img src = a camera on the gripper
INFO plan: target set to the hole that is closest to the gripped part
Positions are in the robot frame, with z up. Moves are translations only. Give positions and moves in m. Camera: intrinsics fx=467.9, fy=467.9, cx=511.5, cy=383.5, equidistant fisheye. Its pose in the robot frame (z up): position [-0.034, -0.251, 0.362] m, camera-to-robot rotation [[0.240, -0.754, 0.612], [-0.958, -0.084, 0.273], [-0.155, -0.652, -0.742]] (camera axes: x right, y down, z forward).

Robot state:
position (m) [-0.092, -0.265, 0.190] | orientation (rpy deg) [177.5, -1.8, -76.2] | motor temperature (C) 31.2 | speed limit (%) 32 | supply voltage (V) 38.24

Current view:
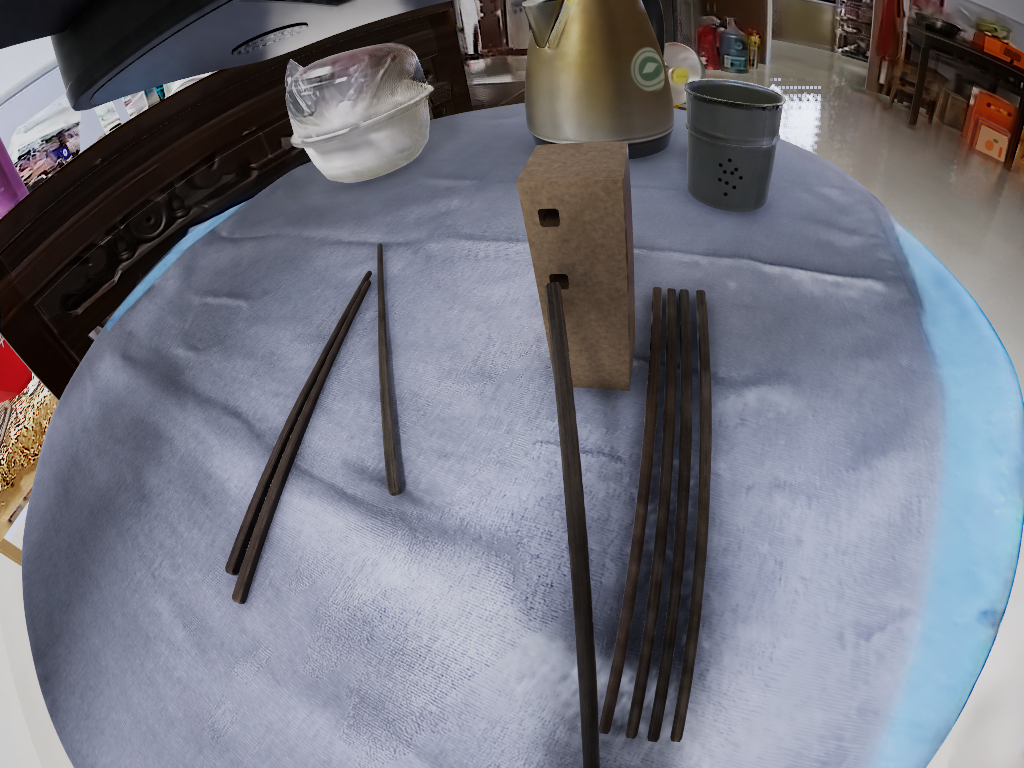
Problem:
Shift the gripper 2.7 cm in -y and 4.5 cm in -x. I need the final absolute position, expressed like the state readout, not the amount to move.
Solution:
[-0.137, -0.292, 0.190]
